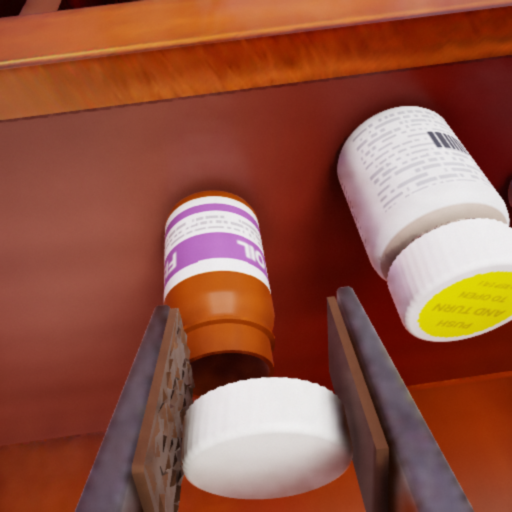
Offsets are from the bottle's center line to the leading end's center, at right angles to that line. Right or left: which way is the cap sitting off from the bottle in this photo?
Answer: right
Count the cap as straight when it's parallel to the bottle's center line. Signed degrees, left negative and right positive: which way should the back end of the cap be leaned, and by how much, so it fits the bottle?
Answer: +3°
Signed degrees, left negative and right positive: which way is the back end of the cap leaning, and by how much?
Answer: -3°
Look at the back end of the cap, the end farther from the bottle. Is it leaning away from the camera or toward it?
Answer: Toward it
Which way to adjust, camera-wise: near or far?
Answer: Far.
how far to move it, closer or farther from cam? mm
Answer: farther, 24.7 mm
